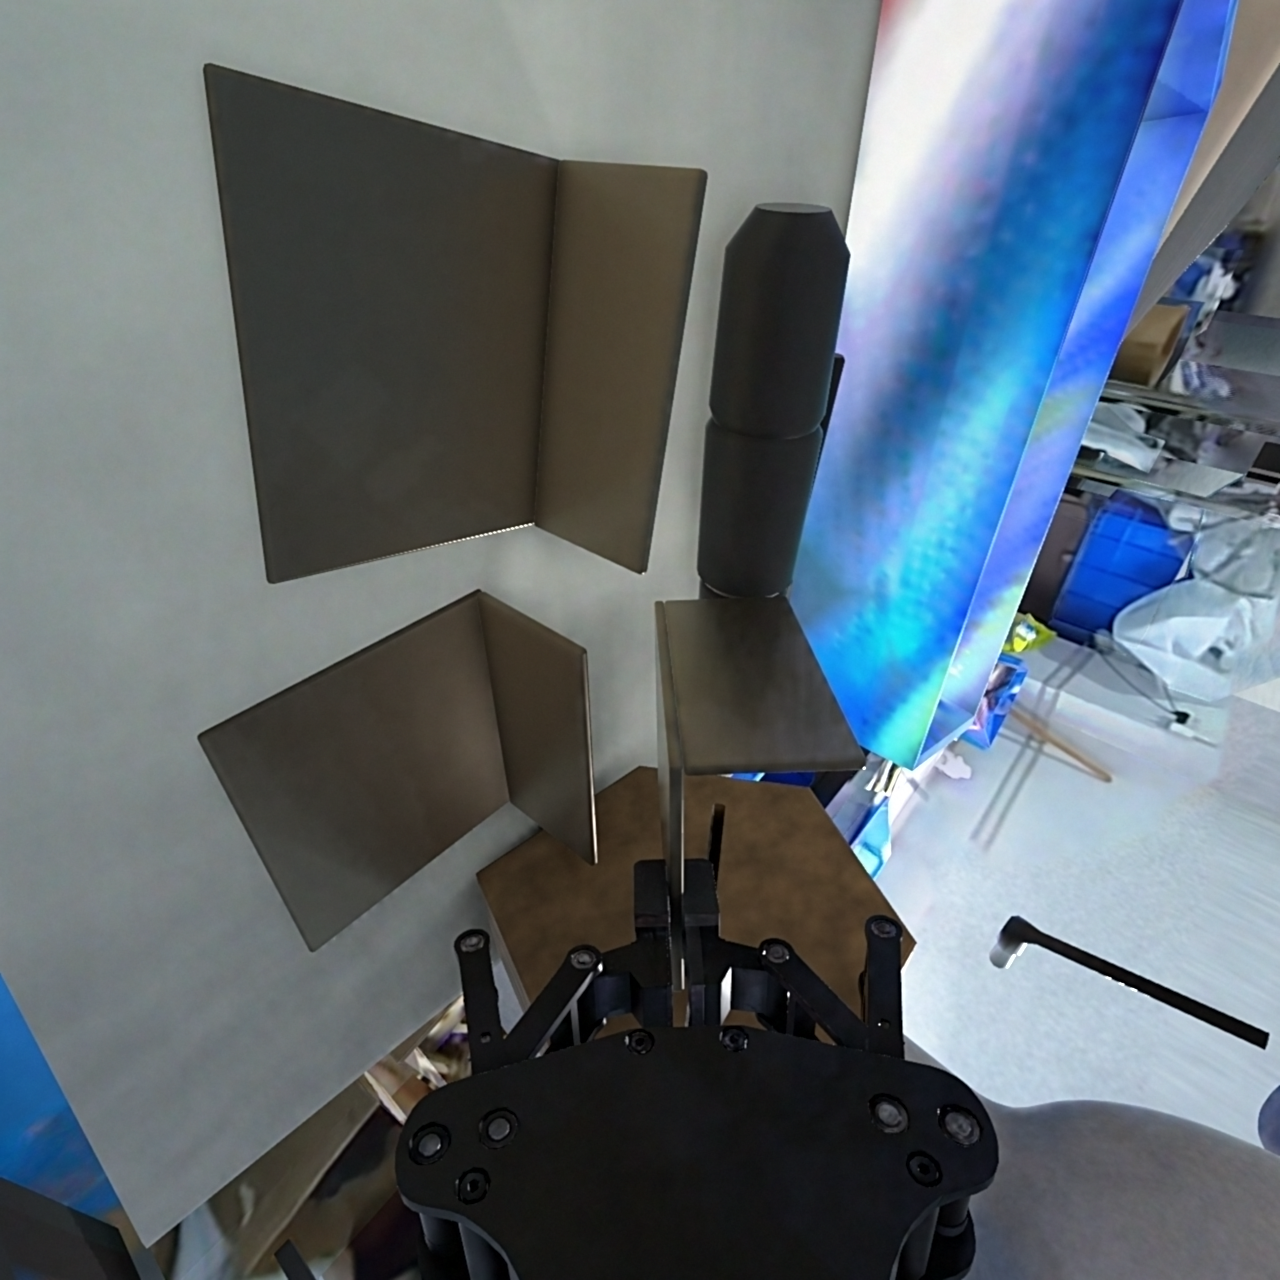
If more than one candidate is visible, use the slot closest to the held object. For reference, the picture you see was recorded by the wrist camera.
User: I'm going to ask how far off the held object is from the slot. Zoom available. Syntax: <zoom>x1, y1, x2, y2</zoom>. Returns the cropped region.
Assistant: <zoom>370, 610, 930, 1170</zoom>
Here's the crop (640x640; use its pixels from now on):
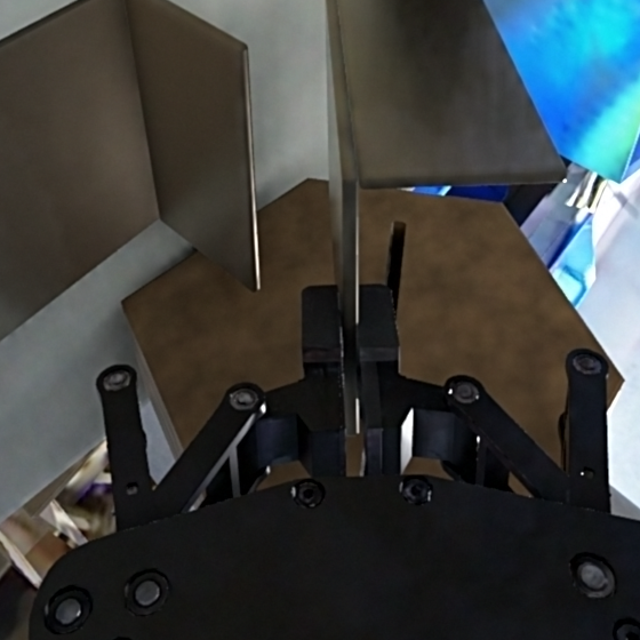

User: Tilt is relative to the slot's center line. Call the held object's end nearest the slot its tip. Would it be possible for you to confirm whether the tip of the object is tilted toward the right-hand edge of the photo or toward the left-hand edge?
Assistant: It is tilted toward the right-hand edge.

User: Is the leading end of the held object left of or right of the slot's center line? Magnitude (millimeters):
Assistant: left, 12 mm

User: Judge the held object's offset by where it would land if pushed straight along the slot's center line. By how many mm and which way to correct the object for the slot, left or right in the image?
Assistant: 12 mm right

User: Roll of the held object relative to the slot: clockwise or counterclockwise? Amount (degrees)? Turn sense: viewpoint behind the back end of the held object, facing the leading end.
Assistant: counterclockwise, 12°

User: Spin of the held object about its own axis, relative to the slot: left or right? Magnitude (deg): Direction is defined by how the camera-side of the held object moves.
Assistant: right, 12°

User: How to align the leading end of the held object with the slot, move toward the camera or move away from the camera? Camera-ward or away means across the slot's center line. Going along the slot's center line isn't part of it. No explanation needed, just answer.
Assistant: toward

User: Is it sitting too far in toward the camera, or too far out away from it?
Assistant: Too far out away from it

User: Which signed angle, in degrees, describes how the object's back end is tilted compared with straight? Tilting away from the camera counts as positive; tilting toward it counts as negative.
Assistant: +11°
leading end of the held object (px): [341, 298]
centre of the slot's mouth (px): [385, 341]
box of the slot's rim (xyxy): [356, 220, 406, 503]
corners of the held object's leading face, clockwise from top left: [329, 200], [339, 200], [358, 434], [344, 434]

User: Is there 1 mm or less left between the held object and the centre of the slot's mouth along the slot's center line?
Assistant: no
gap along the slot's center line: 17 mm
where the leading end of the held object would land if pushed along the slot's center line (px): [340, 333]
